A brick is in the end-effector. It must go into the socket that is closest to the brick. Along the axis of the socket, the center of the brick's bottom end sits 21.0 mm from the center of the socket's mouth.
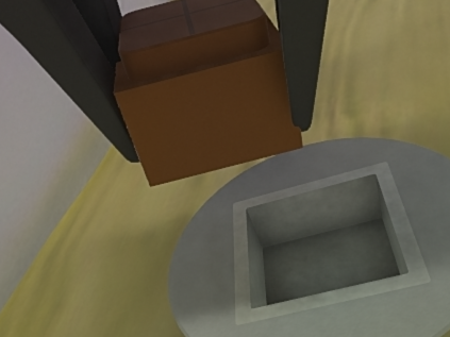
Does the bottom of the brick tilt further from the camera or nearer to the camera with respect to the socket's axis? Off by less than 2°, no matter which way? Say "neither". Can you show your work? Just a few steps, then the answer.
If it were straight, the brick would be seen about 61° from end-on
It's seen about 65° from end-on
Its back end leans 65 - 61 = 4° further from the camera, so its bottom points nearer to the camera
=> nearer
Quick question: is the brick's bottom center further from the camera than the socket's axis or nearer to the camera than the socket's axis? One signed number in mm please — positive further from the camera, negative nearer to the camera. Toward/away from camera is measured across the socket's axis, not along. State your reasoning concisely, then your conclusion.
Bottom at (217, 132), socket at (317, 236)
Gap along the axis ≈ 21.0 mm
Pushed straight in, it lands at (246, 203)
Its miss has a component of 55.9 px further from the camera
Scale that way ≈ 2.73 px/mm
Offset = 55.9 / 2.73 = 20.5 mm
=> 20.5
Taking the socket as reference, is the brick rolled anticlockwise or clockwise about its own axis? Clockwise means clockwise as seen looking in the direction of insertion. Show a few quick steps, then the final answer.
Across its bottom, its midline runs from (148, 150) to (286, 115)
Matched to the socket, that would run from (148, 145) to (288, 119)
So it's rolled about 9° anticlockwise
=> anticlockwise
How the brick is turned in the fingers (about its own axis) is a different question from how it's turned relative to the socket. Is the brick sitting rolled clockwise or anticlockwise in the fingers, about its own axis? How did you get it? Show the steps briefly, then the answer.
Across its bottom, its midline runs from (148, 150) to (286, 115)
Square in the fingers, that would run from (148, 145) to (288, 119)
So it's rolled about 9° anticlockwise
=> anticlockwise
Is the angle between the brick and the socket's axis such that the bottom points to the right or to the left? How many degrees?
left, 7°
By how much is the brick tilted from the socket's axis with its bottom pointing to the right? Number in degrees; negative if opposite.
-7
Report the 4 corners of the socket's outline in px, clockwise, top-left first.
(245, 208), (375, 173), (409, 273), (250, 309)
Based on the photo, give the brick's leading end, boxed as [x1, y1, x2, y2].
[147, 88, 303, 187]
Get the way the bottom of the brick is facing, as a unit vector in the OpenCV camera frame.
[0.18, 0.70, 0.69]
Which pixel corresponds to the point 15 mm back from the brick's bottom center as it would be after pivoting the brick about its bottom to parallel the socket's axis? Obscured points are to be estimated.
(191, 69)
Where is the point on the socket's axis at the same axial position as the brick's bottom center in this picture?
(295, 160)
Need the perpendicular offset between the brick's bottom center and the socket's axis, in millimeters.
24.4 mm
